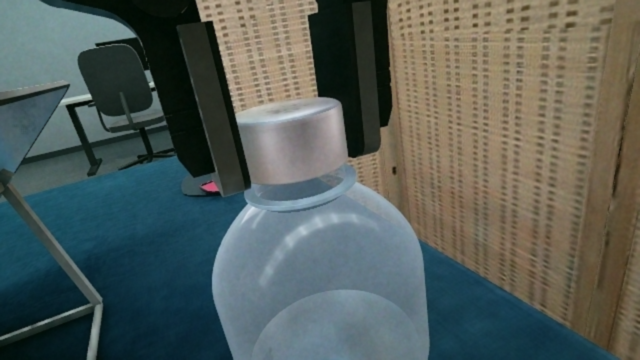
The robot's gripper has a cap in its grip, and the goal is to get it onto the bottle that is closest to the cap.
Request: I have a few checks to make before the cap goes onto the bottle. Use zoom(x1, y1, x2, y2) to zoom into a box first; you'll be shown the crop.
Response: zoom(190, 70, 410, 290)
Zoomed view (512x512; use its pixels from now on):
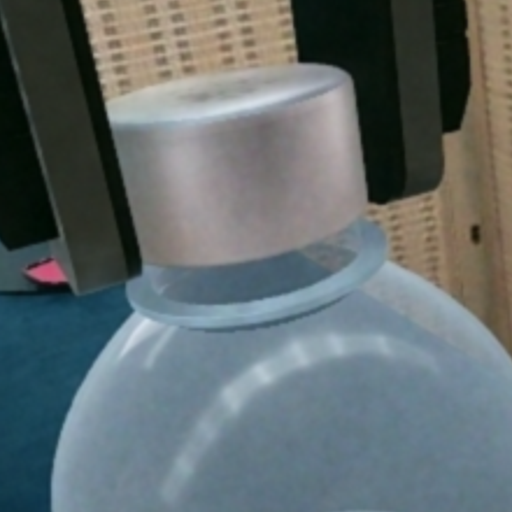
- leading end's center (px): x=240, y=217
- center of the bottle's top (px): x=256, y=256
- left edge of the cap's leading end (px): x=113, y=240
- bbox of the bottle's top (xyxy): [125, 210, 387, 316]
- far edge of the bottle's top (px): x=247, y=216
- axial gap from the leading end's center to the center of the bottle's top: 0.0046 m
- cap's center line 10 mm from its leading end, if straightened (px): x=223, y=134
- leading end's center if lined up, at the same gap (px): x=248, y=220
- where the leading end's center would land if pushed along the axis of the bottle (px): x=248, y=252
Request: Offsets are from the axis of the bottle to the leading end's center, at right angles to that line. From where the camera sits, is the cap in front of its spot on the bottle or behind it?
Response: behind
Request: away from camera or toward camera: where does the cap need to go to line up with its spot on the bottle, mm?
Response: toward camera, 1.9 mm
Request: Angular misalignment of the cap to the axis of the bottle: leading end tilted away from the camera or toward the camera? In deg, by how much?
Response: 0°
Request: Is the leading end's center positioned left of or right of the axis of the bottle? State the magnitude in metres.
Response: left, 0.0008 m
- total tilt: 1°
